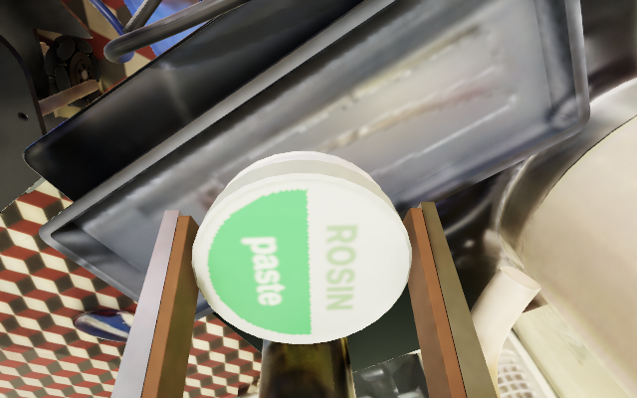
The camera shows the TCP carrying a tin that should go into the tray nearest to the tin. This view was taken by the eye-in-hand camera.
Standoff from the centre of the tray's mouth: 47.9 mm
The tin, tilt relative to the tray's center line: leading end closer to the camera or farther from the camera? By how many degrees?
Farther, 5°
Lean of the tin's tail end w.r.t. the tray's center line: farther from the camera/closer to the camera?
Closer
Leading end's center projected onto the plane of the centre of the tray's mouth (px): (300, 167)
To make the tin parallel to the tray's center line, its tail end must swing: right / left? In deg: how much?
Right, 1°
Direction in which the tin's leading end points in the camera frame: [-0.04, -0.48, 0.88]
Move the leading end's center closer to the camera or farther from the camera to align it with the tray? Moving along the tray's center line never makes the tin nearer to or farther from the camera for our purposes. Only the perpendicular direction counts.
Farther
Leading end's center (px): (303, 235)
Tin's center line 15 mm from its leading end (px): (303, 266)
